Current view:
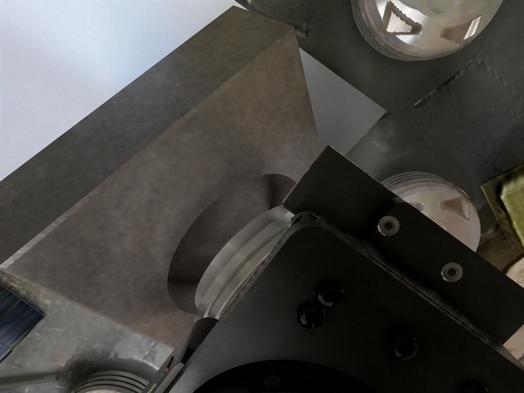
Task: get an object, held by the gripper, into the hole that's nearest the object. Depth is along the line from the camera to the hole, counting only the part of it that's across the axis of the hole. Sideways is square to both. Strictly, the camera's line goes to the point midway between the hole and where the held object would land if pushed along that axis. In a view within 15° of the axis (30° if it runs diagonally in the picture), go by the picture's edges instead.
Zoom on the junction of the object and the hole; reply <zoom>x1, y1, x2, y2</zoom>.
<zoom>100, 123, 370, 393</zoom>
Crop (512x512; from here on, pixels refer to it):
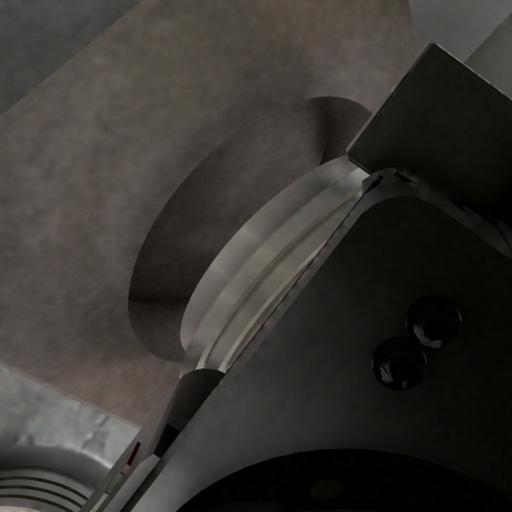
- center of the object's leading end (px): [290, 258]
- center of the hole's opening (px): [272, 236]
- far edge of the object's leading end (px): [320, 286]
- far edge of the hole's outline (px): [323, 286]
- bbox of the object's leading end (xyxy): [180, 152, 384, 357]
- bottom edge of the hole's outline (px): [158, 357]
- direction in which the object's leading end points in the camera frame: [-0.67, -0.60, 0.45]
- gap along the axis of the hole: 6.5 mm
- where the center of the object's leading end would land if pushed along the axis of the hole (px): [275, 243]
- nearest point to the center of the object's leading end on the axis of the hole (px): [287, 251]
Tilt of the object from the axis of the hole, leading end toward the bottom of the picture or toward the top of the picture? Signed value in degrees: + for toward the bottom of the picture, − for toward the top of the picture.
-2
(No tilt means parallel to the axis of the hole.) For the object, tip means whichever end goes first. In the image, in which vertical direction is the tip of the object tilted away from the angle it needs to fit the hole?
Up
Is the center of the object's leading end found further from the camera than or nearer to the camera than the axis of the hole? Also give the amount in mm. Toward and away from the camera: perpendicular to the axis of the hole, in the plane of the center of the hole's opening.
further, 3.7 mm
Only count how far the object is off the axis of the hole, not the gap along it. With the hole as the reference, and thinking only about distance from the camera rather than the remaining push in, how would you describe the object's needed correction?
Closer to the camera
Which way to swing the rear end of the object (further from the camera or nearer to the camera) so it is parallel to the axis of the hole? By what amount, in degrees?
nearer, 9°
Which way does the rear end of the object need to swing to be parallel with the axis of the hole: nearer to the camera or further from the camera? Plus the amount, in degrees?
nearer, 9°
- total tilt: 9°
